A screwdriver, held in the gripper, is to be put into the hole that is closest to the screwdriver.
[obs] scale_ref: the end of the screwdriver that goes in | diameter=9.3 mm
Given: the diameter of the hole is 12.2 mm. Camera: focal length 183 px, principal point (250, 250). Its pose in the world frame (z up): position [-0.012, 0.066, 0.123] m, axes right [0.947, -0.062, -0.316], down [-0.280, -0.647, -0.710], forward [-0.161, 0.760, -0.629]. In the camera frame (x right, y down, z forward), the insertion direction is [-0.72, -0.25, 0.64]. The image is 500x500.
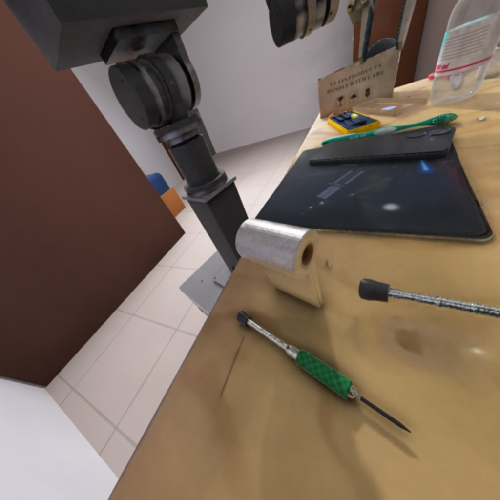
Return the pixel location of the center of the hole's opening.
(307, 254)
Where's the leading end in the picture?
(360, 288)
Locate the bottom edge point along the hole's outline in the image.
(304, 265)
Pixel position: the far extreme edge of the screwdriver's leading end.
(363, 288)
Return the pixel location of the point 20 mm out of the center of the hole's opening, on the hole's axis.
(348, 266)
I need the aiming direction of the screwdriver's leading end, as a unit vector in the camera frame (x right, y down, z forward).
[-0.72, -0.06, 0.69]
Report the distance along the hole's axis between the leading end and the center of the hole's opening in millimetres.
27.3 mm
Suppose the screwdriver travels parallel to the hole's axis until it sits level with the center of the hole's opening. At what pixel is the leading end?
(304, 268)
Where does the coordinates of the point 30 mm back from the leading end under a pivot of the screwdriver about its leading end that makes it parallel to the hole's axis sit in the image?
(460, 322)
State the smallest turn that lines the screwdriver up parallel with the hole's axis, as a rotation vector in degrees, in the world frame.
[7, 7, -5]
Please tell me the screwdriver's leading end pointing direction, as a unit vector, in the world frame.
[-0.77, 0.61, -0.17]
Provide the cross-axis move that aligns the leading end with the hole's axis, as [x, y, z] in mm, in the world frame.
[3.7, 3.9, 5.6]
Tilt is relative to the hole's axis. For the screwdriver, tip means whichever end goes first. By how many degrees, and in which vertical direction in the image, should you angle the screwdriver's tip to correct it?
10° up
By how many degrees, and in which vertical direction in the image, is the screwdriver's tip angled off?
10° down
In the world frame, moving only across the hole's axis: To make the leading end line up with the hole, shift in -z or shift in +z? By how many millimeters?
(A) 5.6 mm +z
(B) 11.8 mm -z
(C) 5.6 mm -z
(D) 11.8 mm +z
A
